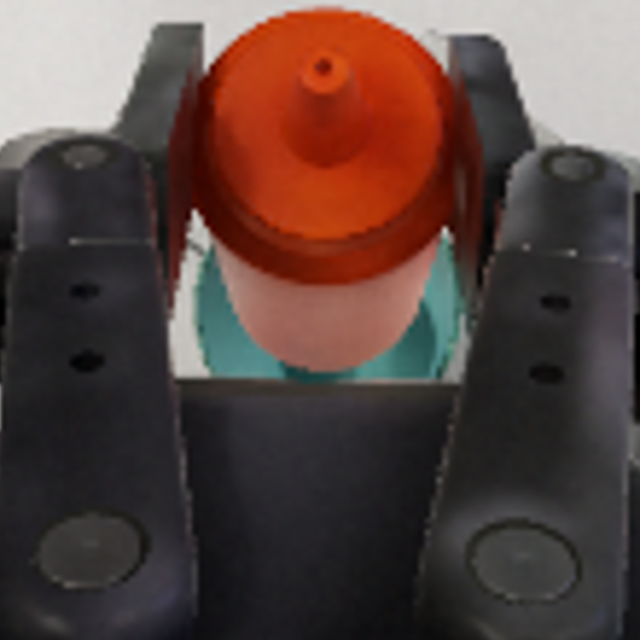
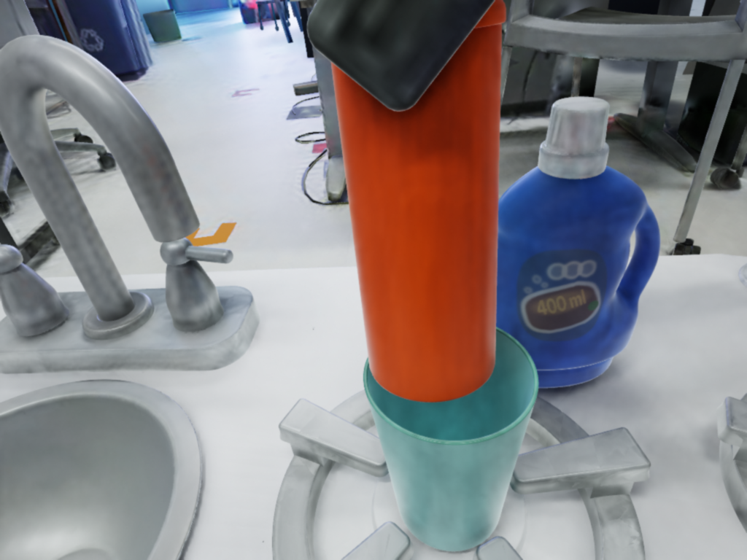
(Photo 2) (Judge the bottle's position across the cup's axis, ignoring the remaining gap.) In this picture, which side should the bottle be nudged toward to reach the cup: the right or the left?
It should be nudged toward the right.

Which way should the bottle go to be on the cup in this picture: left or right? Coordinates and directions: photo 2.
right

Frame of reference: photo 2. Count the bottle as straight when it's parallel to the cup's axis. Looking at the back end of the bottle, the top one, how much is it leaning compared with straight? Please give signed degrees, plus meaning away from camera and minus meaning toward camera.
+6°

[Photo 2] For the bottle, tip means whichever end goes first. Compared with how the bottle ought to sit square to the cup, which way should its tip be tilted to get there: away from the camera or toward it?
Away from the camera
